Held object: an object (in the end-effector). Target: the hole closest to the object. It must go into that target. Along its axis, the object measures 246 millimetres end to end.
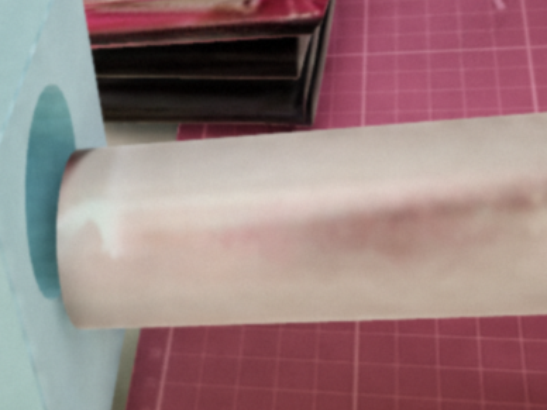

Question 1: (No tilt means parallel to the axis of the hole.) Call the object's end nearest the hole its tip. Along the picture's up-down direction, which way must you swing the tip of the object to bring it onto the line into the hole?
Upward

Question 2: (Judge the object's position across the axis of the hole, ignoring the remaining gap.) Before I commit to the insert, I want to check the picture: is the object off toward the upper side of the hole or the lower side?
It's off toward the lower side in the picture.

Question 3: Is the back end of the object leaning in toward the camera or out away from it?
toward

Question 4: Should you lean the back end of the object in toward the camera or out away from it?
away

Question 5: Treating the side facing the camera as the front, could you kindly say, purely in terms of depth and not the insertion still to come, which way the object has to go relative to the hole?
Toward the front
